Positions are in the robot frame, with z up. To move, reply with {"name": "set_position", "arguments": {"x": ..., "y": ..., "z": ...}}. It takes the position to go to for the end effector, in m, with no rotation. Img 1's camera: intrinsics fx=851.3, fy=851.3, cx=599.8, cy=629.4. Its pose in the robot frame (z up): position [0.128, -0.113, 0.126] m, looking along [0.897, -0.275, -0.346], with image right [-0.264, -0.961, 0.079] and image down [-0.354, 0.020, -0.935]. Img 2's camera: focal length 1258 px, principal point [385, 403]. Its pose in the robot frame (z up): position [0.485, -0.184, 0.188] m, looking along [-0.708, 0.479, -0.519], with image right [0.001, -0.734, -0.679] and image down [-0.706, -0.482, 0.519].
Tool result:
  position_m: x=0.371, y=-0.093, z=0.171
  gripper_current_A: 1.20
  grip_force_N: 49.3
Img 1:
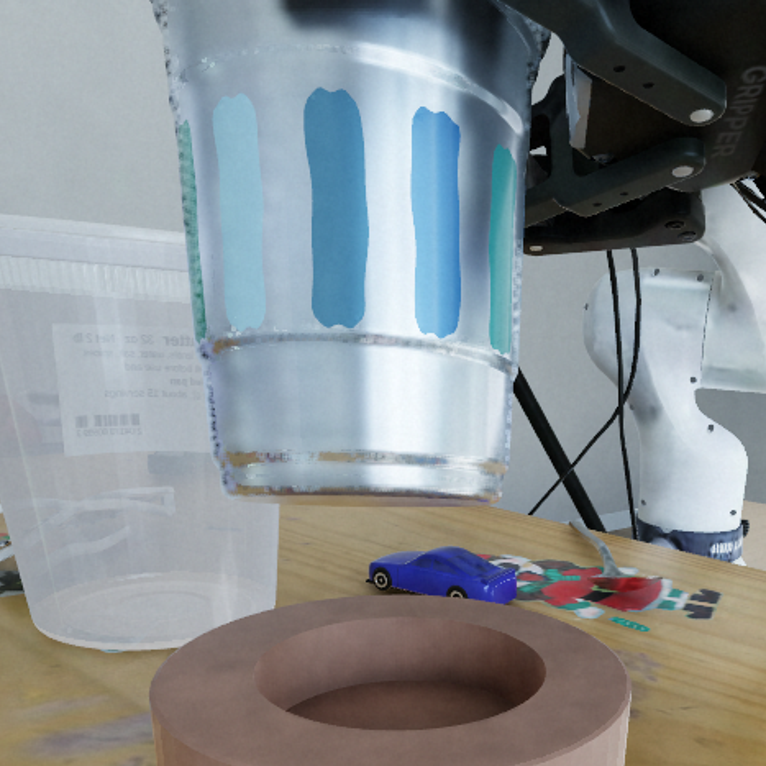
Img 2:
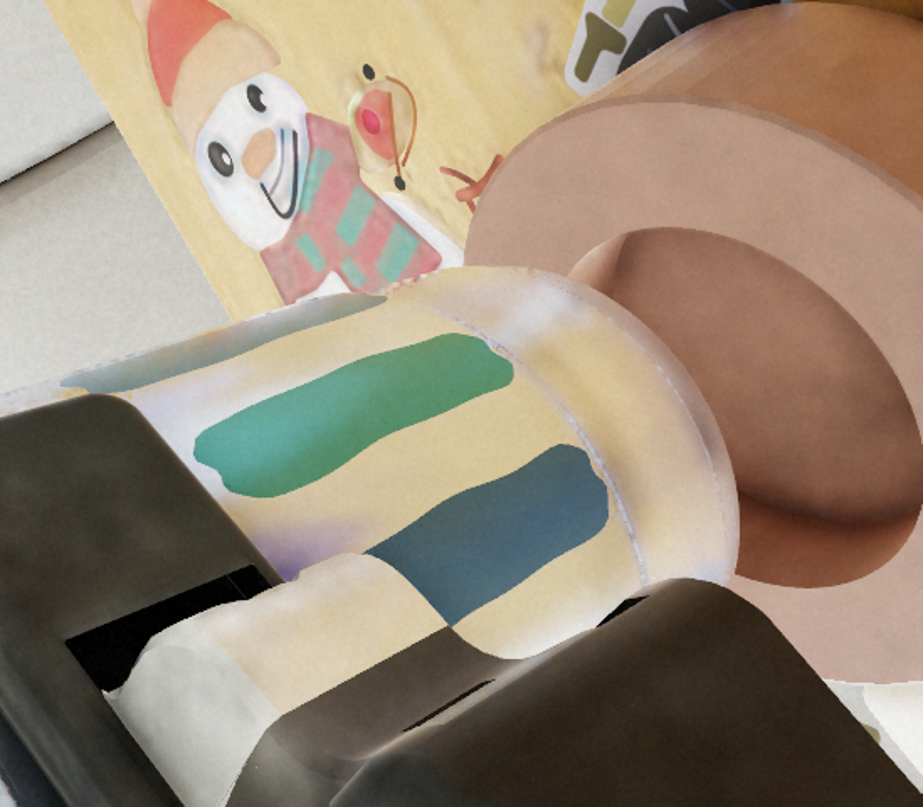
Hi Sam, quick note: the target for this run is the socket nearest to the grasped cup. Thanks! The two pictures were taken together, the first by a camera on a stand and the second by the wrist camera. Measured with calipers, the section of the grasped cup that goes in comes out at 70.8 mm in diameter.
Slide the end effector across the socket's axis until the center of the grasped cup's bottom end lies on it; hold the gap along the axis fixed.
{"name": "set_position", "arguments": {"x": 0.360, "y": -0.101, "z": 0.171}}
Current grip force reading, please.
49.3 N
